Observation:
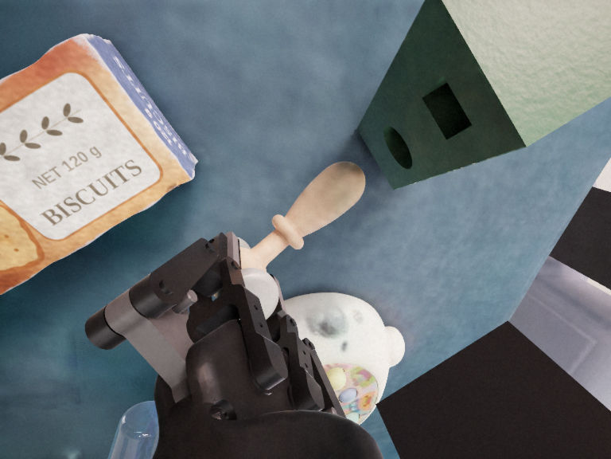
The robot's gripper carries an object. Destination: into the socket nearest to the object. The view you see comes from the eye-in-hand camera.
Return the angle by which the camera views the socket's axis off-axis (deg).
70°
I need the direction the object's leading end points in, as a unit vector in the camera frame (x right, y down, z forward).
[0.75, -0.65, 0.13]
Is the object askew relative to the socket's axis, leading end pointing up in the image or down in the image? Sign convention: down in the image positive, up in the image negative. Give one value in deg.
-9
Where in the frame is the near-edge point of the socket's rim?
(405, 143)
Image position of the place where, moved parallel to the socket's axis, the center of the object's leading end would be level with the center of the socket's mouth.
(394, 147)
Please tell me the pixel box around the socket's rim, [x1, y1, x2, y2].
[383, 125, 412, 169]
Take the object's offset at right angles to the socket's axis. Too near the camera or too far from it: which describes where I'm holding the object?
Too far from it.
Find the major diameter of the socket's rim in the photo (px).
49 px
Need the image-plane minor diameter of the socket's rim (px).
18 px
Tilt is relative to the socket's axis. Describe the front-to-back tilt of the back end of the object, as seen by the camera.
Leaning toward the camera
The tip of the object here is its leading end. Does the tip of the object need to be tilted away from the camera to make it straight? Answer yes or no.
no
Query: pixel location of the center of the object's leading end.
(359, 169)
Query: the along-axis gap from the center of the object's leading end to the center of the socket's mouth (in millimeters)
28 mm
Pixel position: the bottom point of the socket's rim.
(409, 169)
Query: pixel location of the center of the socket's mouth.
(397, 148)
